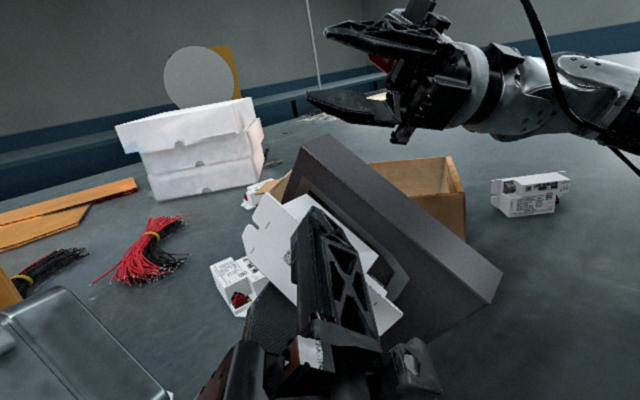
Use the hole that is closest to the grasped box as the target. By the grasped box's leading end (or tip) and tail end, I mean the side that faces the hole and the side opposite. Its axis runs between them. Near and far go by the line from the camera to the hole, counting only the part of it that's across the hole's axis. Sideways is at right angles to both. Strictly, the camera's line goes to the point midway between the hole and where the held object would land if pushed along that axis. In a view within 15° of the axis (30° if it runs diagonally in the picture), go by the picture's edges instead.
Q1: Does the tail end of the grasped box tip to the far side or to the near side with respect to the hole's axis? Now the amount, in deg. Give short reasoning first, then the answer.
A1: If it were straight, the grasped box would be seen about 52° from end-on
It's seen about 35° from end-on
Its tail end leans 52 - 35 = 17° to the near side, so its leading end points to the far side
Answer: near side, 17°
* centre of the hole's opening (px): (338, 250)
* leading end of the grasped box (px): (331, 255)
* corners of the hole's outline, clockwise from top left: (309, 189), (401, 272), (366, 307), (290, 233)
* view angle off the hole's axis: 50°
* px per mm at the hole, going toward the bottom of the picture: 1.8
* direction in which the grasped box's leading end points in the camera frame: [0.46, -0.25, 0.86]
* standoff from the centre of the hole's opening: 6.8 mm
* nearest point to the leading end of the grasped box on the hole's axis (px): (331, 256)
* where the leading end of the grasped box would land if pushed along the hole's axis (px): (339, 249)
